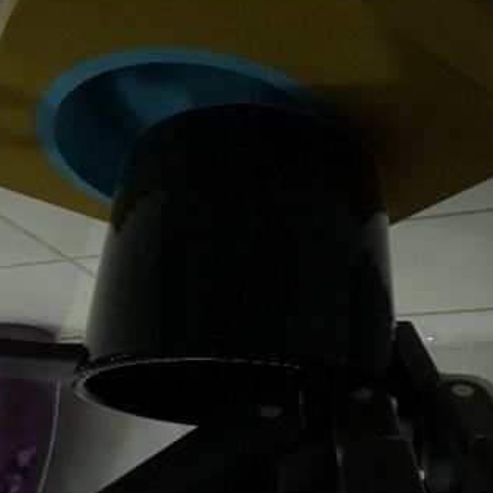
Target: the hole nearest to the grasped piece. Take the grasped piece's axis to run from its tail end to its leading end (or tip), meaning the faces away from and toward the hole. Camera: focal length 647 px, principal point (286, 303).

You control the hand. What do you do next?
Move the grasped piece 14.8 mm left and 2.7 mm towards the camera. Then slide it straight in.
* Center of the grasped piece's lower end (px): (255, 180)
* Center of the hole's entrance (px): (201, 161)
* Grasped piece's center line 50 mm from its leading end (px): (242, 356)
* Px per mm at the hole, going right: 3.8
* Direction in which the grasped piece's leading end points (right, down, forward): [0.04, -0.93, 0.36]
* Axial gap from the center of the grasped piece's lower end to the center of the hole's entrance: 2.3 mm
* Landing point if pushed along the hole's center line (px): (255, 172)
